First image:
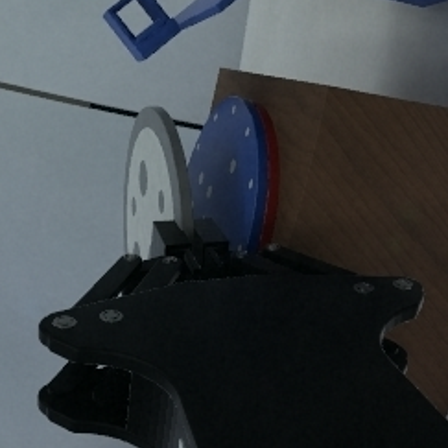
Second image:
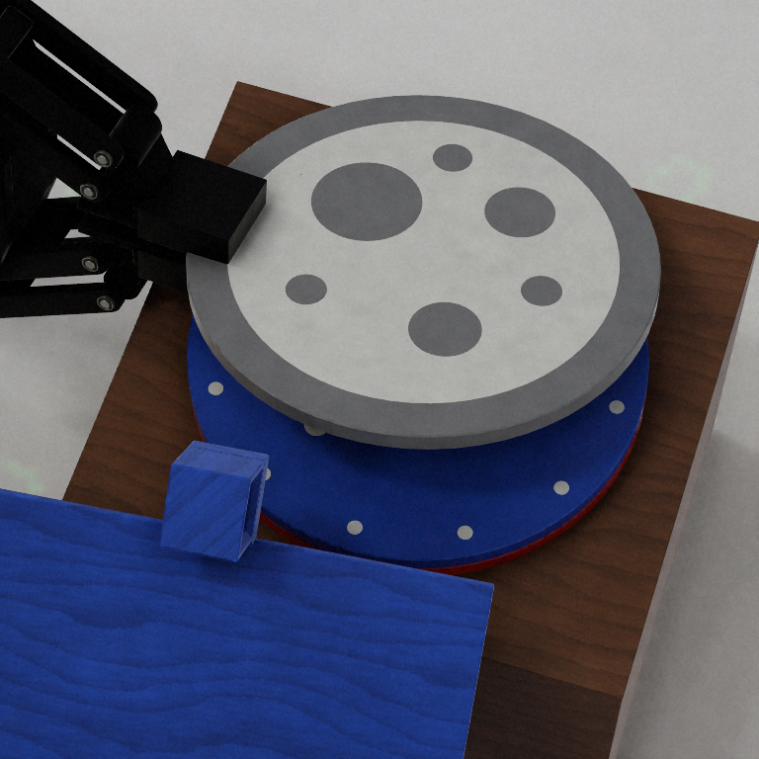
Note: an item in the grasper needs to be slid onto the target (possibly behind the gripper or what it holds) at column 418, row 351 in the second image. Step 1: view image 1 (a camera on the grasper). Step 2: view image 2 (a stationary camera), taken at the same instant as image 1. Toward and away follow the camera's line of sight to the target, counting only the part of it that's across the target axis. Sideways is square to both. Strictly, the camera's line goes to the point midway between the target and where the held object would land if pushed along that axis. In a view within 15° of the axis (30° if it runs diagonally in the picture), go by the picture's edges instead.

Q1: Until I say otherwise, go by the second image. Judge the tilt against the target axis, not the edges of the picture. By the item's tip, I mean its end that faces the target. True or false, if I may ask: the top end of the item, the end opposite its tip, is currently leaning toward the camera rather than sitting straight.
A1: False
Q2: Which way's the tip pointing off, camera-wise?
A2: Toward the camera.
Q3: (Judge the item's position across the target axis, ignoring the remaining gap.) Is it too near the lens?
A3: No
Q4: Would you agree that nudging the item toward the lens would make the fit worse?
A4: No
